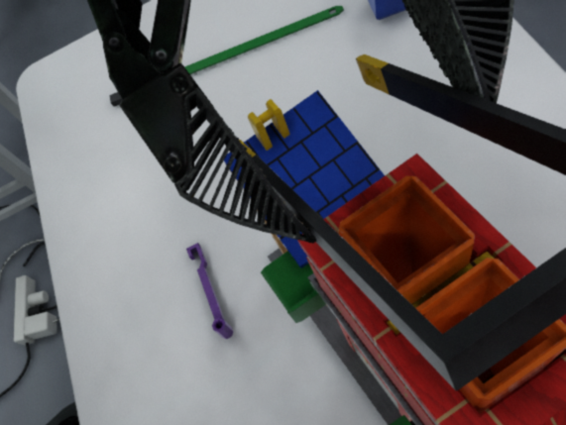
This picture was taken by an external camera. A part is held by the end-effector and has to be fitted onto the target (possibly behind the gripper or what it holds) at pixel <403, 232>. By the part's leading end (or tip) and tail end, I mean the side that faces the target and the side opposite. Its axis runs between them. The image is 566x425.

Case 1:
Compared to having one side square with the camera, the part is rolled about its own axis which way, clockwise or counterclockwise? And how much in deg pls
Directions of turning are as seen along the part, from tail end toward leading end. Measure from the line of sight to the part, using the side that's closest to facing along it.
Counterclockwise, 23 deg
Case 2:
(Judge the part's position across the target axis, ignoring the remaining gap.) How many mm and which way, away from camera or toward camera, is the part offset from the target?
5 mm away from the camera.
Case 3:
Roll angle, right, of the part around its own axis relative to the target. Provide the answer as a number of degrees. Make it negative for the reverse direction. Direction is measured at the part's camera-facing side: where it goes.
0
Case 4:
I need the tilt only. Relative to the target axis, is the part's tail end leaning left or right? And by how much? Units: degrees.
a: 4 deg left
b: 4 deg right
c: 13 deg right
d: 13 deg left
d
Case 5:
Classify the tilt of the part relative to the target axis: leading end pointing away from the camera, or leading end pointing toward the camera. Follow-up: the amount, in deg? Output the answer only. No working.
Toward, 21 deg
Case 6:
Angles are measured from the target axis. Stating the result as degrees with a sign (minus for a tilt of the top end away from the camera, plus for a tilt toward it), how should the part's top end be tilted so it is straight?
+21°
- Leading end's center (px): [398, 183]
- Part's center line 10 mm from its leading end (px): [391, 163]
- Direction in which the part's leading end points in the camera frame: [0.44, 0.67, 0.60]
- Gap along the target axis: 33 mm
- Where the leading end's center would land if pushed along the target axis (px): [400, 220]
